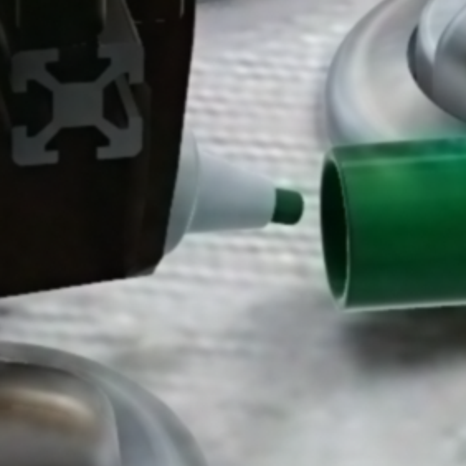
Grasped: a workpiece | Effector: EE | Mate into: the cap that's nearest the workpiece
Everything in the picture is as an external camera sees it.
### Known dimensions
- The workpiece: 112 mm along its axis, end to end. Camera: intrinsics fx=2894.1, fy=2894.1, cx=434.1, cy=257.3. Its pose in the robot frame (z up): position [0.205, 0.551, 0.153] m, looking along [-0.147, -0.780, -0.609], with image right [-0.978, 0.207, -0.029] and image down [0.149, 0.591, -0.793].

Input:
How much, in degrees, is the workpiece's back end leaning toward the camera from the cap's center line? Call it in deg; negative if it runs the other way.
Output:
+13

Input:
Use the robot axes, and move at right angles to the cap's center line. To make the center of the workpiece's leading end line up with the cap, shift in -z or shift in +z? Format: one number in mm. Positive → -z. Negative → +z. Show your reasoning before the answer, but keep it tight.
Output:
Move down in the image ≈ 2.3 mm, along [0.08, 0.59, -0.80]
Move away from the camera ≈ -1.1 mm, along [0.06, -0.81, -0.59]
z: 2.3 × -0.8 + -1.1 × -0.59 = -1.2 mm
Answer: +1.2

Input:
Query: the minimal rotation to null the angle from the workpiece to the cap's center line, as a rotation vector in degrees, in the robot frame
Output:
[0, 17, -3]

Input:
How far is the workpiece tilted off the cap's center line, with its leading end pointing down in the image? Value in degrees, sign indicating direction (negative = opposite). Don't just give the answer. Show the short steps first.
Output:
Leading end at [299, 209]
10 mm back along its center line: [208, 194]
If it were straight, that would be at [201, 215]
The difference has a component of 20.2 px up in the image
At about 9.91 px/mm, that's 20.2 / 9.91 = 2.0 mm
Its back end leans asin(2.0 / 10) = 12° that way, so its leading end points down in the image
Answer: +12

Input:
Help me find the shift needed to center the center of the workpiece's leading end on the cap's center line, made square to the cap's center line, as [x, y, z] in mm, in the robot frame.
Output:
[0.1, 2.3, -1.2]

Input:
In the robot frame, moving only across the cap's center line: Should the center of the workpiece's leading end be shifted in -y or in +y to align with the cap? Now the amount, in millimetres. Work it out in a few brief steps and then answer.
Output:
Move down in the image ≈ 2.3 mm, along [0.08, 0.59, -0.80]
Move away from the camera ≈ -1.1 mm, along [0.06, -0.81, -0.59]
y: 2.3 × 0.59 + -1.1 × -0.81 = 2.2 mm
Answer: +y, 2.2 mm
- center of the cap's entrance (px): [333, 229]
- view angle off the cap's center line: 80°
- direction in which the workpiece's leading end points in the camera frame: [0.90, 0.14, 0.42]
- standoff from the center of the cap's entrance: 3.2 mm
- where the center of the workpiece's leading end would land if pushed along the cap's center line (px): [330, 207]
